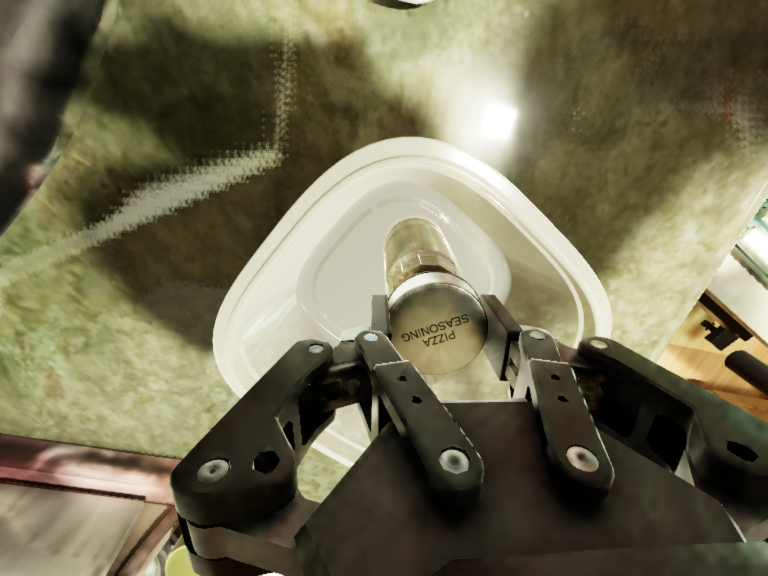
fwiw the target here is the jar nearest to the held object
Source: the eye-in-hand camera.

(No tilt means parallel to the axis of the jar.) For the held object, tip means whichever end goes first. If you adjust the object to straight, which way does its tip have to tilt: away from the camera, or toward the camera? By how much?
Toward the camera, 5.8 degrees

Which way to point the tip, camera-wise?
Toward the camera.

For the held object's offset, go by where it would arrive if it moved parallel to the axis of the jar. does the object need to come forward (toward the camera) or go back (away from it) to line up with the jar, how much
forward, 2 mm

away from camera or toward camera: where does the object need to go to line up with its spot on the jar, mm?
toward camera, 2 mm

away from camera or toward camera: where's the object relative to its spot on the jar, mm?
away from camera, 2 mm
